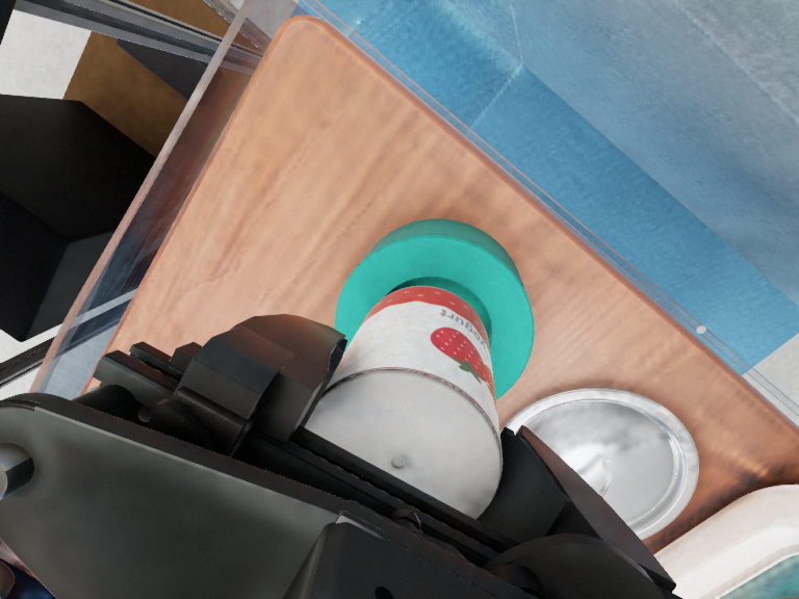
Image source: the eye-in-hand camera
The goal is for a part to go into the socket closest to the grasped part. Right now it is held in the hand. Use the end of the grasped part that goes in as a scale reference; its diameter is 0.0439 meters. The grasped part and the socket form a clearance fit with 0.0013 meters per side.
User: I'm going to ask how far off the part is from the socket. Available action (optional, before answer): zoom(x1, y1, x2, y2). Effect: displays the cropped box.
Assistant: zoom(230, 170, 580, 520)
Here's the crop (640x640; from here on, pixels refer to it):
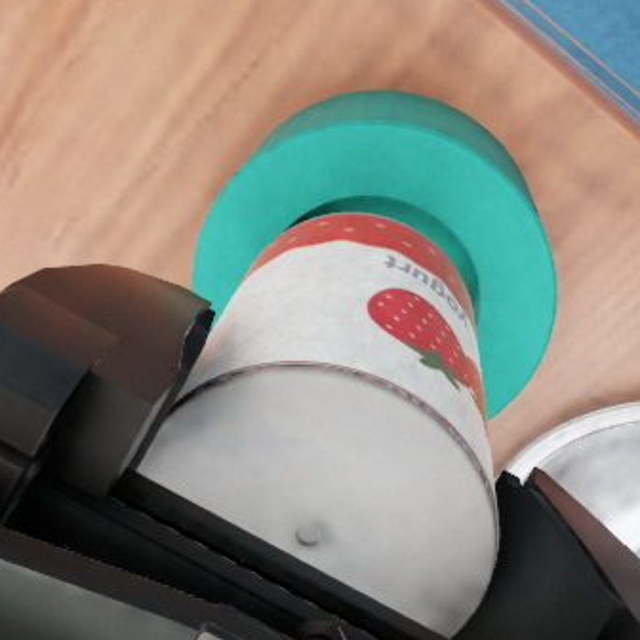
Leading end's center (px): [354, 321]
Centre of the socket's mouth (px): [368, 300]
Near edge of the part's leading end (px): [374, 213]
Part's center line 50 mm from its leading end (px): [319, 484]
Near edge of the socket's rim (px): [388, 197]
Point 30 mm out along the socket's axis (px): [356, 369]
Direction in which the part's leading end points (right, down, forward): [0.14, -0.33, 0.93]
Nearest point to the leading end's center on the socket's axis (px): [360, 346]
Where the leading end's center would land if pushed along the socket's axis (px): [363, 278]
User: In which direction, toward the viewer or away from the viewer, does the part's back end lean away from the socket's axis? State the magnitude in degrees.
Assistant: Toward, 1°
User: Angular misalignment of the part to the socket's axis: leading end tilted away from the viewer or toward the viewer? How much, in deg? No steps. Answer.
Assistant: Away, 1°
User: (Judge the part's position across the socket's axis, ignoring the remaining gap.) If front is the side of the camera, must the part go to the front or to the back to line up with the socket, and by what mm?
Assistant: To the back, 4.8 mm.
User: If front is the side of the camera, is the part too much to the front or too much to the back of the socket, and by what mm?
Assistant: Too much to the front, 4.8 mm.
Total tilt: 1°
